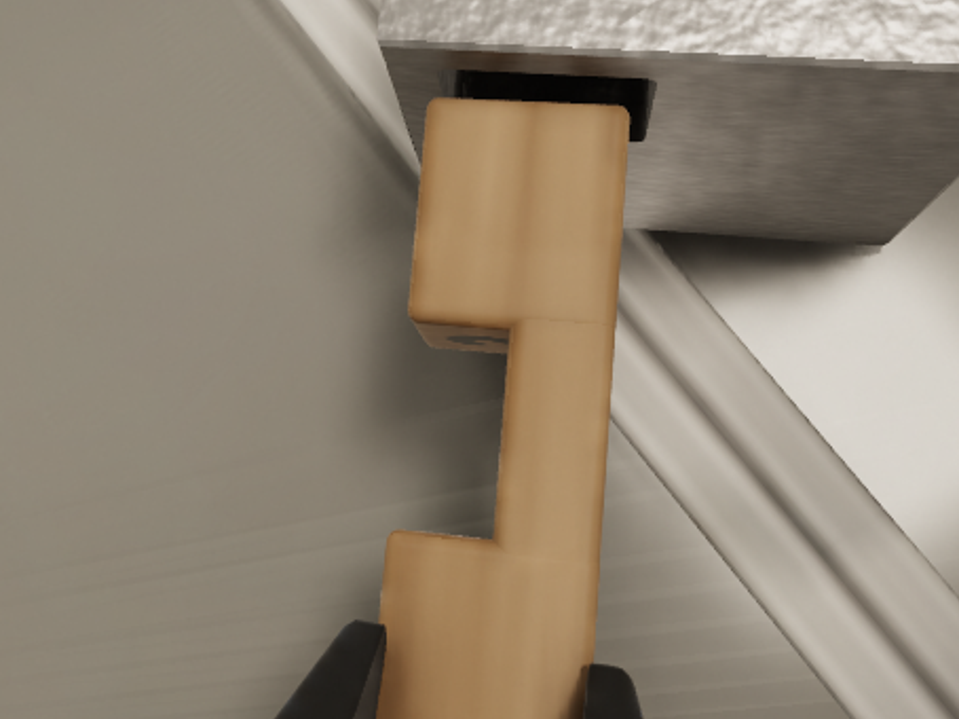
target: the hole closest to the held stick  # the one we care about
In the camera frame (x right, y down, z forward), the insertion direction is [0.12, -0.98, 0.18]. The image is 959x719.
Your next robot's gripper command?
Shift the held stick 1.5 mm to the right and 4.4 mm further from the camera. Then slide it straight in.
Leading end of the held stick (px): (529, 127)
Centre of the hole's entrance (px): (545, 107)
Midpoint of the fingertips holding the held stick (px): (483, 685)
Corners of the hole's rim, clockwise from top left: (436, 68), (658, 79), (644, 142), (451, 131)
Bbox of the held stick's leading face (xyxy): [426, 93, 631, 157]
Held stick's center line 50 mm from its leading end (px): (487, 645)
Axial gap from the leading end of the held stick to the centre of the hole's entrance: 3.6 mm
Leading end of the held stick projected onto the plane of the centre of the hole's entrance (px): (532, 93)
